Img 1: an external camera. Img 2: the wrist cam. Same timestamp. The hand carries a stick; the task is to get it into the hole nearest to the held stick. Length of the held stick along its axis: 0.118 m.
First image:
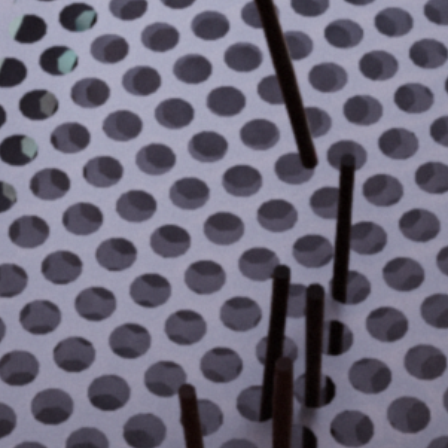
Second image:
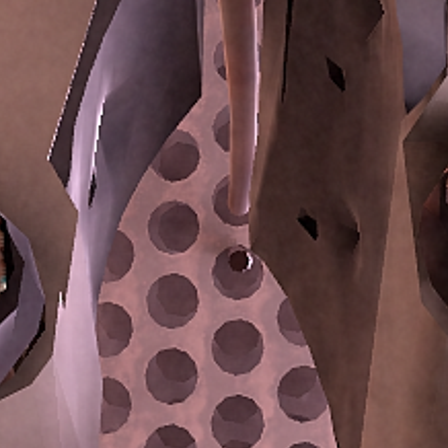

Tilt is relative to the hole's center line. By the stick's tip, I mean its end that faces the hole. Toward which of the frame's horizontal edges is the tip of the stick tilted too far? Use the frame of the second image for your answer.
Toward the bottom edge

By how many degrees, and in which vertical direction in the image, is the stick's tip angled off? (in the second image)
12° down

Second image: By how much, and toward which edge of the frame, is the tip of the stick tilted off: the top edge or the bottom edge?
12° toward the bottom edge

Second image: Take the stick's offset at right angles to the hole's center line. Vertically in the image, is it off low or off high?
Low

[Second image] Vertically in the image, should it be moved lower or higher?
Higher
